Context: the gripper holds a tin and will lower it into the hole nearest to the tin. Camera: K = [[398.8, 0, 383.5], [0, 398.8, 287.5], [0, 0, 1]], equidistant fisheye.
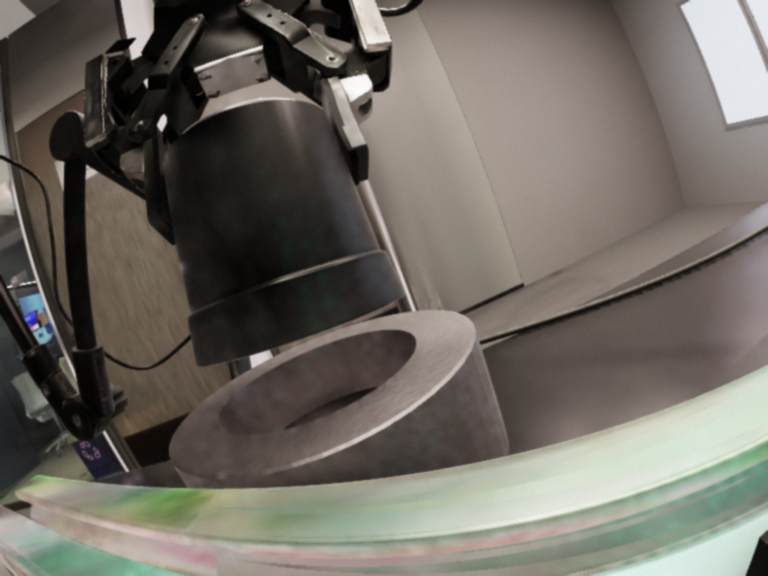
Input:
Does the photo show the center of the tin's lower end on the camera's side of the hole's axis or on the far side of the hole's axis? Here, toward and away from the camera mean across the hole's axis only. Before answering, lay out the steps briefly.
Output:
Lower end at [301, 329], hole at [314, 375]
Gap along the axis ≈ 18.6 mm
Pushed straight in, it lands at [322, 377]
Its miss has a component of 4.8 px towards the camera
Scale that way ≈ 0.83 px/mm
Offset = 4.8 / 0.83 = 5.8 mm
Answer: camera's side
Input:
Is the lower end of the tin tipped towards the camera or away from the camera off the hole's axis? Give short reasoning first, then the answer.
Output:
Lower end at [301, 329]
50 mm back along its center line: [257, 192]
If it were straight, that would be at [247, 192]
The difference has a component of 2.9 px away from the camera
At about 0.52 px/mm, that's 2.9 / 0.52 = 5.6 mm
Its upper end leans asin(5.6 / 50) = 6° that way, so its lower end points towards the camera
Answer: towards
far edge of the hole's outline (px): [304, 352]
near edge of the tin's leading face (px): [307, 337]
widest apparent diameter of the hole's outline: 214 px
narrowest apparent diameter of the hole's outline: 66 px
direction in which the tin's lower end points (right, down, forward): [0.32, 0.95, 0.03]
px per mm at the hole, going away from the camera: 0.8
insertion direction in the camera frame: [0.35, 0.92, 0.16]
